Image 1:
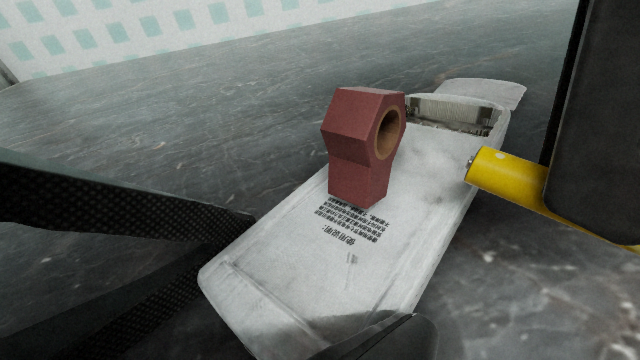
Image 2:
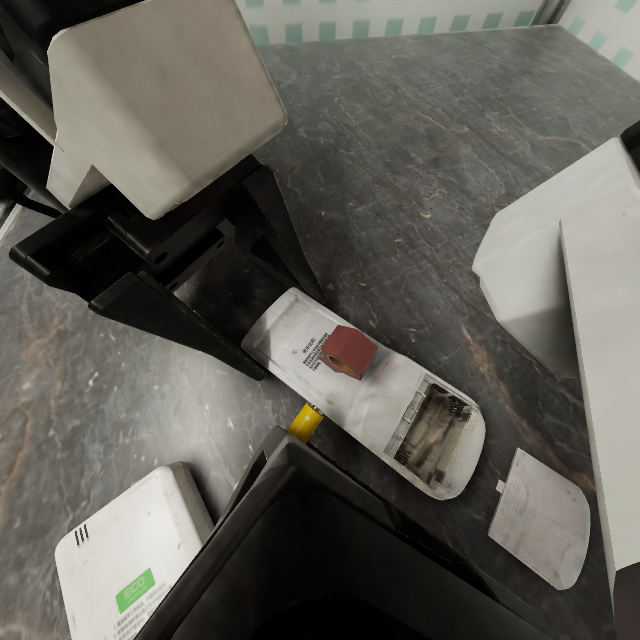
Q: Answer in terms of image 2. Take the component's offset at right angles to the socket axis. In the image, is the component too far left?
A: No

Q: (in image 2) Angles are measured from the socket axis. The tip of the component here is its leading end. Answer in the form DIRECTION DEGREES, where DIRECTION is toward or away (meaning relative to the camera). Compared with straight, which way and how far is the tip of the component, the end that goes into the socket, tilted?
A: toward 9

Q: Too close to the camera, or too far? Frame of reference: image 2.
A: Too far.

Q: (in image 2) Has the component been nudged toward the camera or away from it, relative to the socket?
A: Away from it

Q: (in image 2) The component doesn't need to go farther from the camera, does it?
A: No, it doesn't.
